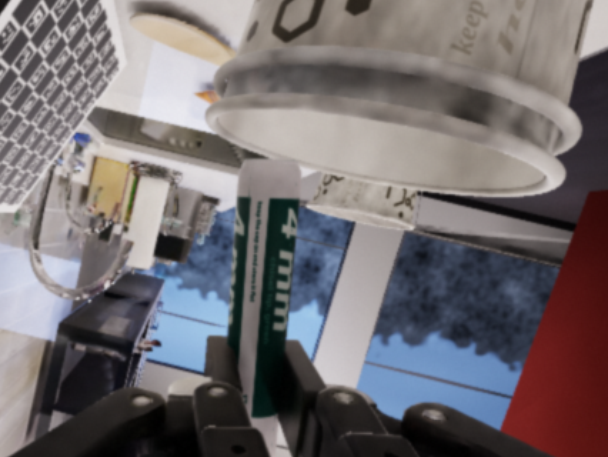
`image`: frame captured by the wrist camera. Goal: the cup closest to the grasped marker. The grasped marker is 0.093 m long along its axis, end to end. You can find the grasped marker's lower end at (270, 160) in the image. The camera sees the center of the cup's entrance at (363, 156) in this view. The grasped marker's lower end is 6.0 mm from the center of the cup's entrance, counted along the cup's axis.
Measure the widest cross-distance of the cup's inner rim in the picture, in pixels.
337 px
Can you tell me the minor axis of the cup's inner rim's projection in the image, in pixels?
63 px
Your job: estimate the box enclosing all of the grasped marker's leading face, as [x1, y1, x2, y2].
[242, 158, 299, 162]
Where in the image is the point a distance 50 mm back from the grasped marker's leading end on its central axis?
(256, 330)
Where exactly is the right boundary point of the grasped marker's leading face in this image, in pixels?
(299, 161)
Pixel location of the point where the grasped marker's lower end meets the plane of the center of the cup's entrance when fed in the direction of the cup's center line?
(276, 138)
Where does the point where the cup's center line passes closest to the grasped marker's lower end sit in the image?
(356, 179)
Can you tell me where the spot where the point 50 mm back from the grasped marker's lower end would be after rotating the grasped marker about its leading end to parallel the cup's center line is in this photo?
(226, 328)
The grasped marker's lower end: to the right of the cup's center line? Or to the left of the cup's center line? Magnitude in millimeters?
left, 23.9 mm
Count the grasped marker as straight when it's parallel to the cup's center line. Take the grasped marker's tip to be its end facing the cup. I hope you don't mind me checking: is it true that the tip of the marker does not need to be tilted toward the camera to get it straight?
Yes
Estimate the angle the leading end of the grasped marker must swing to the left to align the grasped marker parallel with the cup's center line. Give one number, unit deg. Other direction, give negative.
-10
